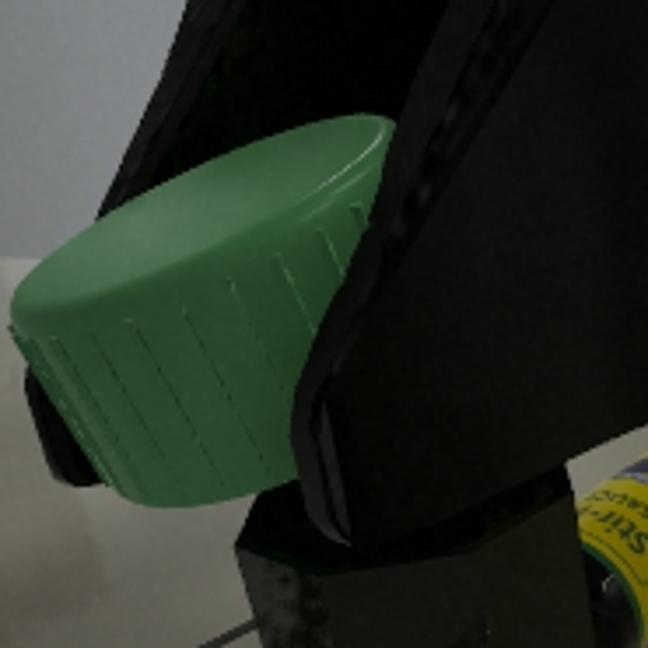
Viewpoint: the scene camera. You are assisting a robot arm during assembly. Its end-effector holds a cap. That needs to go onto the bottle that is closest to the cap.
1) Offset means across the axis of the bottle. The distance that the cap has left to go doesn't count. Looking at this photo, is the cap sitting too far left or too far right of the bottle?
It's sitting too far left.
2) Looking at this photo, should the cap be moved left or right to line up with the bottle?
It should be moved right.
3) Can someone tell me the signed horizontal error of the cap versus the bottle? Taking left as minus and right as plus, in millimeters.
-8 mm
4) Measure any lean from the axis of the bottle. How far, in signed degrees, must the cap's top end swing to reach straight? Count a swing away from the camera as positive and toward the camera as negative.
+7°
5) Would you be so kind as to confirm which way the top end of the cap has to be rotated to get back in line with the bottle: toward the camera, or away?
Away
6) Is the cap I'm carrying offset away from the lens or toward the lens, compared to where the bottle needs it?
It's offset away from the lens.
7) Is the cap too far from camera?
Yes
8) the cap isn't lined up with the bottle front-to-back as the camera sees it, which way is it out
back, away from the camera
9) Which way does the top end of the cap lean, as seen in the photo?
Left
